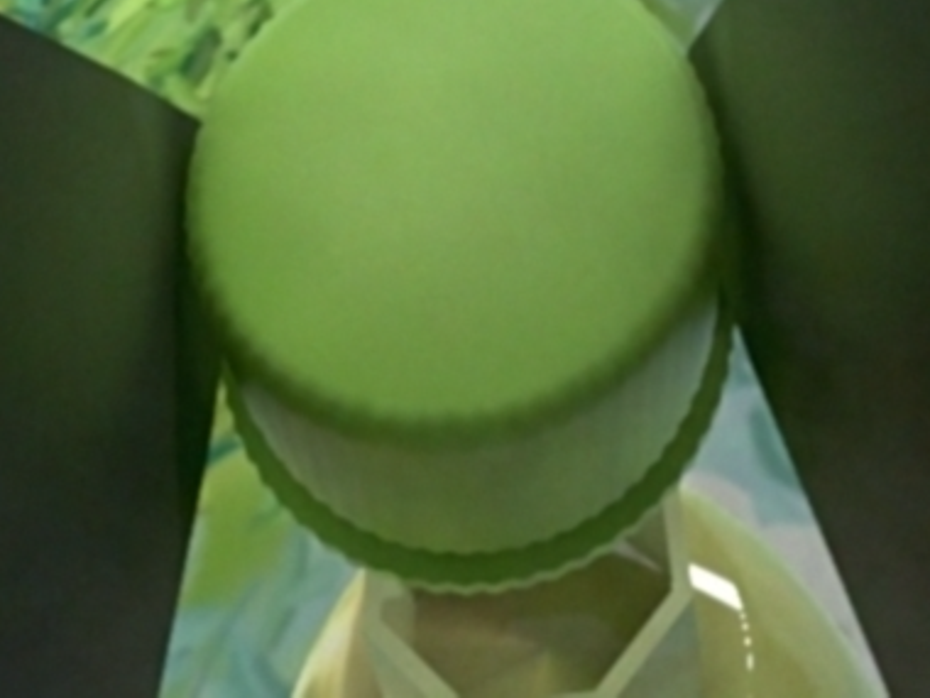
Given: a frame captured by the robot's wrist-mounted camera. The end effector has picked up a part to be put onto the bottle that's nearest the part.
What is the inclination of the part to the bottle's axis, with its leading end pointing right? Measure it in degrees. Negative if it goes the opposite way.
-1
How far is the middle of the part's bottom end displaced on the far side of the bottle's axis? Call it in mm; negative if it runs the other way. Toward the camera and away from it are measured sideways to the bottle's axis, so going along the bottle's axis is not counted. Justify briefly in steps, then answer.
Leading end at [478, 302], bottle at [525, 543]
Gap along the axis ≈ 31.8 mm
Pushed straight on, it lands at [533, 577]
Its miss has a component of 35.1 px closer to the camera
Scale that way ≈ 12.91 px/mm
Offset = 35.1 / 12.91 = 2.7 mm
Answer: -2.7
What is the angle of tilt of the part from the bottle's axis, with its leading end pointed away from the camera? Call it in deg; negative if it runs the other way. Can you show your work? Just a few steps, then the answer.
If it were straight, the part would be seen about 39° from end-on
It's seen about 23° from end-on
Its rear end leans 39 - 23 = 16° closer to the camera, so its leading end points farther from the camera
Answer: 16
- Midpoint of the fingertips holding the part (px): [438, 156]
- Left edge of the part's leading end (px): [219, 364]
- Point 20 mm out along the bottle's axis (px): [492, 381]
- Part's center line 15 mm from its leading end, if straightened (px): [444, 136]
